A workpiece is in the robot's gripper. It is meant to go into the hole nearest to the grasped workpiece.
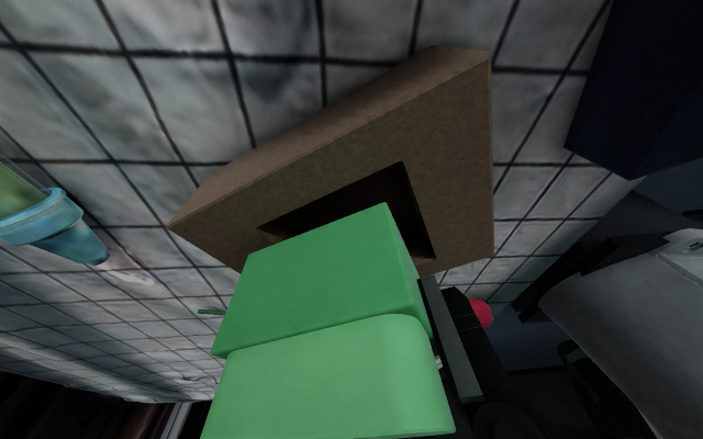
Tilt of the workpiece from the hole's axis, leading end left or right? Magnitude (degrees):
1° right
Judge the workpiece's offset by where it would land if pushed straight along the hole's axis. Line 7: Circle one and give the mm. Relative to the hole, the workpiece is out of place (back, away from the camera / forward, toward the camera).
Back, away from the camera, 6.8 mm
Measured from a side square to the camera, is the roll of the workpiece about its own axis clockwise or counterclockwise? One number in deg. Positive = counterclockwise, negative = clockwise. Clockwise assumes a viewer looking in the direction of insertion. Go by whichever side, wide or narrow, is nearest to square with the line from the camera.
25
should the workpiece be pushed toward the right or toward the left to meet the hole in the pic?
toward the right
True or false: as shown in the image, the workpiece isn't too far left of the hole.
False
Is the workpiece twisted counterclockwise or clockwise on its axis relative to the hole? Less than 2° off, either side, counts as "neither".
neither
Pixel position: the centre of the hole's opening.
[357, 245]
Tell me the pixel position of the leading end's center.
[345, 270]
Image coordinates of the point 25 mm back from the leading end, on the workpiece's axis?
[347, 323]
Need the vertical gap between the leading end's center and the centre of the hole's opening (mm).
9.0
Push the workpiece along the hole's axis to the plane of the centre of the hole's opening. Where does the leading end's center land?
[344, 255]
